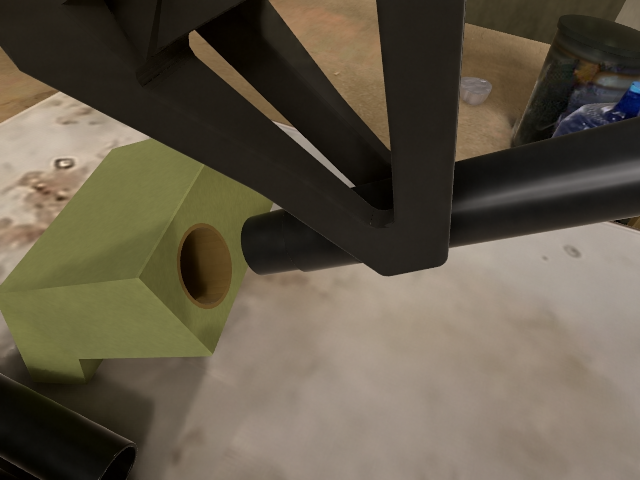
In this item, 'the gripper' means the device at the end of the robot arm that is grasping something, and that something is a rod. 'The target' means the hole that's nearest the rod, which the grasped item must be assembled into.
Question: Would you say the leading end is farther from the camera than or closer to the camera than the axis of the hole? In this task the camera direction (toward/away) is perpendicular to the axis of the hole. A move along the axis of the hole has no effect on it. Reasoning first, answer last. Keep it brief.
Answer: Leading end at (258, 245), hole at (206, 265)
Gap along the axis ≈ 15.4 mm
Pushed straight in, it lands at (209, 252)
Its miss has a component of 4.5 px farther from the camera
Scale that way ≈ 2.36 px/mm
Offset = 4.5 / 2.36 = 1.9 mm
Final answer: Farther

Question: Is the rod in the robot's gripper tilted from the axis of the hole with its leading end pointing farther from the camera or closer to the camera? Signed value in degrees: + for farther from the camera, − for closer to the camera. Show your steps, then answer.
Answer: Leading end at (258, 245)
50 mm back along its center line: (456, 204)
If it were straight, that would be at (460, 219)
The difference has a component of 1.3 px closer to the camera
At about 0.69 px/mm, that's 1.3 / 0.69 = 1.9 mm
Its rear end leans asin(1.9 / 50) = 2° that way, so its leading end points farther from the camera
Final answer: +2

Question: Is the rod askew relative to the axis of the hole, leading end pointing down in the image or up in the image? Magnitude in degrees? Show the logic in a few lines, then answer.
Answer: Leading end at (258, 245)
50 mm back along its center line: (456, 204)
If it were straight, that would be at (460, 219)
The difference has a component of 14.8 px up in the image
At about 4.77 px/mm, that's 14.8 / 4.77 = 3.1 mm
Its rear end leans asin(3.1 / 50) = 4° that way, so its leading end points down in the image
Final answer: Down, 4 degrees

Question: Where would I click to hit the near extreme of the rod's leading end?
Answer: (240, 247)

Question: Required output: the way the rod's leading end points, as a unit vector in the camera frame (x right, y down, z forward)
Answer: [-0.88, 0.18, 0.44]

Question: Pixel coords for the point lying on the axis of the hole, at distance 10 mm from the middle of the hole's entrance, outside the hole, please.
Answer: (238, 261)

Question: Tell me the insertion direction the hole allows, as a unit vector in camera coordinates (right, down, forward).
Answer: [-0.90, 0.12, 0.41]

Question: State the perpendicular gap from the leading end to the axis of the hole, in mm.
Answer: 3.9 mm
